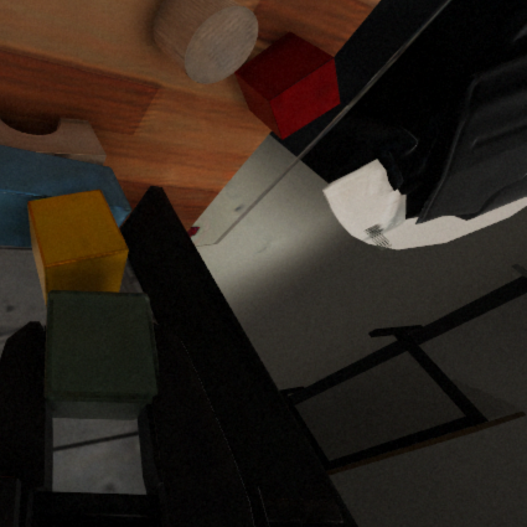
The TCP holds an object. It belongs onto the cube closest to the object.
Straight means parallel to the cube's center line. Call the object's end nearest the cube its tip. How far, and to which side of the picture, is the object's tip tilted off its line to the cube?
15.3° to the right
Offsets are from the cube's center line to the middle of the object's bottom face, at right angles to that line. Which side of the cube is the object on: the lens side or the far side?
the lens side
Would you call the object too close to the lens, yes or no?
Yes
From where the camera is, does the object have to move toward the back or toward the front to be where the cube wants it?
back
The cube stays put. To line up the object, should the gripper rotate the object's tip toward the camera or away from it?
Rotate the tip 2.4° away from the camera.
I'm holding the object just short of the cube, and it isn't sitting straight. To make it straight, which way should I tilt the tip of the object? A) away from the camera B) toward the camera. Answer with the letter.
A
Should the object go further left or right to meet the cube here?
right
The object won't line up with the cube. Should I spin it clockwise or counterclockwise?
Spin it 2.6° counterclockwise.
